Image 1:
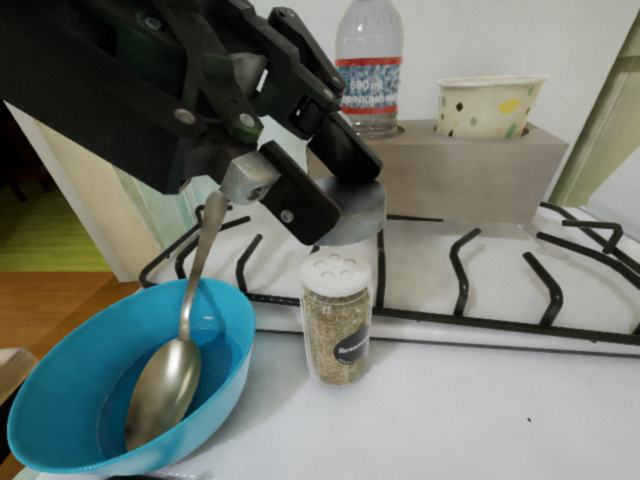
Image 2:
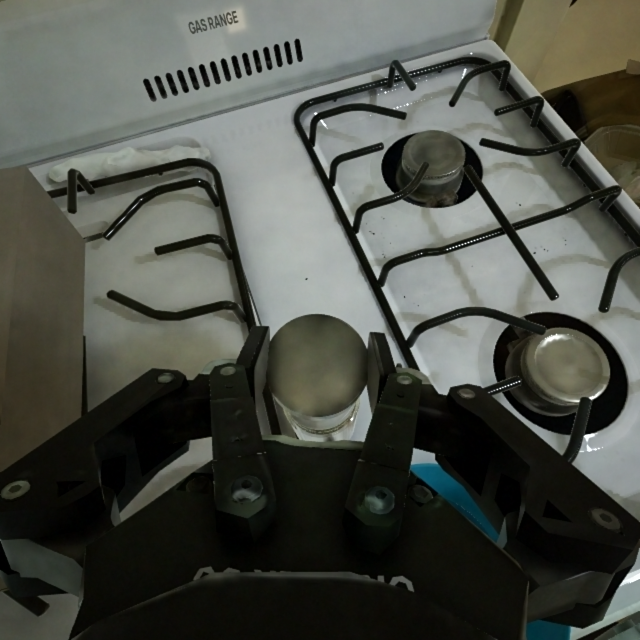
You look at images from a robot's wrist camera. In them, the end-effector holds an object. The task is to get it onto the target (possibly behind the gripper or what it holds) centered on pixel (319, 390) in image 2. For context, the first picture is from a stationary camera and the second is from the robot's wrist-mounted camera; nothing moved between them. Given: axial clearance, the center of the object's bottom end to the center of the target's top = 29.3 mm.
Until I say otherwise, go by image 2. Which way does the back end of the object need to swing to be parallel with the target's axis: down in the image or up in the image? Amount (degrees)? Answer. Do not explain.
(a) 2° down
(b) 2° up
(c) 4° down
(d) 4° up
d
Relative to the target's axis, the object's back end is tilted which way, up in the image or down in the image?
down
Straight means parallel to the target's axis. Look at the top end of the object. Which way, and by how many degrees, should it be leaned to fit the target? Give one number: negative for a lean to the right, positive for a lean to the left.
+4°
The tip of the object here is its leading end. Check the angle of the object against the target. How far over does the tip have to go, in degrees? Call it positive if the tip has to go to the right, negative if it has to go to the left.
+4°
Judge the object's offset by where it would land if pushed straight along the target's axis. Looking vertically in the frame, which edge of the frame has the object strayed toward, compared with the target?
The top edge
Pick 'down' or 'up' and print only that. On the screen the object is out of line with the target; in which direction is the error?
up
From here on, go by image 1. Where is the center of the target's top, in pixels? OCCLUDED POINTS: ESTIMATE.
(335, 266)
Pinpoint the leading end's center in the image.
(338, 219)
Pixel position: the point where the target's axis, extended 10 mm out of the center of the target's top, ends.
(335, 251)
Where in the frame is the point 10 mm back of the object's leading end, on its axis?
(336, 200)
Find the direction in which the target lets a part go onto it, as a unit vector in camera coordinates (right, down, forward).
[0.04, 0.84, 0.54]
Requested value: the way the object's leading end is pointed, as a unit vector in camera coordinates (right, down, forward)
[0.13, 0.81, 0.57]
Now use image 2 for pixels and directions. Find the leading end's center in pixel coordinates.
(316, 370)
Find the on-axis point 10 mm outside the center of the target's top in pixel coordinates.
(318, 385)
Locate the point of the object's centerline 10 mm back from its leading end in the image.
(317, 364)
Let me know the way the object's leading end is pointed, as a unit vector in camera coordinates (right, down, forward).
[-0.04, 0.35, 0.93]
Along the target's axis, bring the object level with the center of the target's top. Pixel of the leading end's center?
(319, 387)
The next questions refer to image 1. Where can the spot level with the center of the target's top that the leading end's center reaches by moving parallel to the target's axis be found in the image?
(338, 266)
